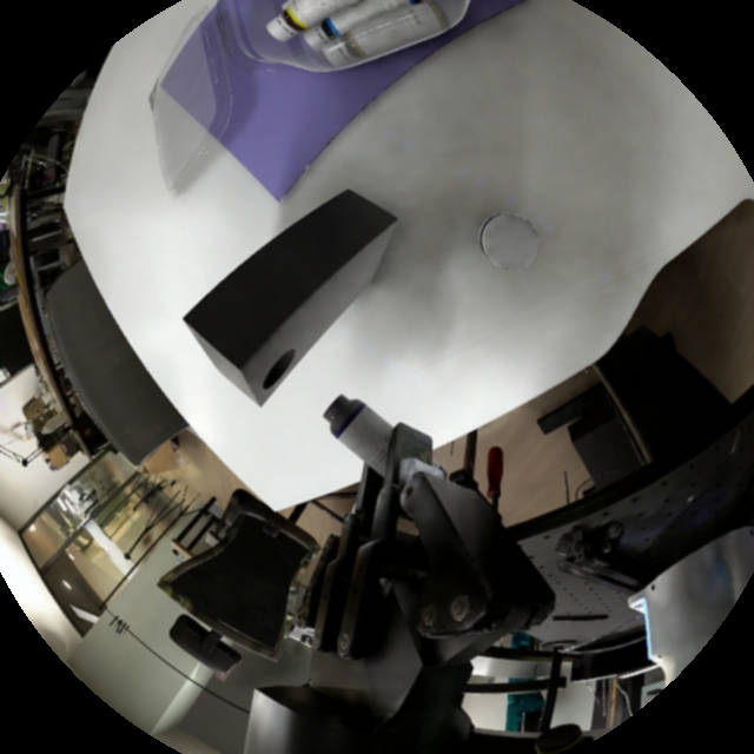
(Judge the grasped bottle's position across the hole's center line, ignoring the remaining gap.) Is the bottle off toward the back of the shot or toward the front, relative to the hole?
Toward the back
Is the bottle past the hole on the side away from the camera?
Yes
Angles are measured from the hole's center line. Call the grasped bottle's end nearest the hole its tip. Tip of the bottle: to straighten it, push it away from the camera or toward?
Toward
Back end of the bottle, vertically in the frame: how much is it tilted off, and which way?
4°, down
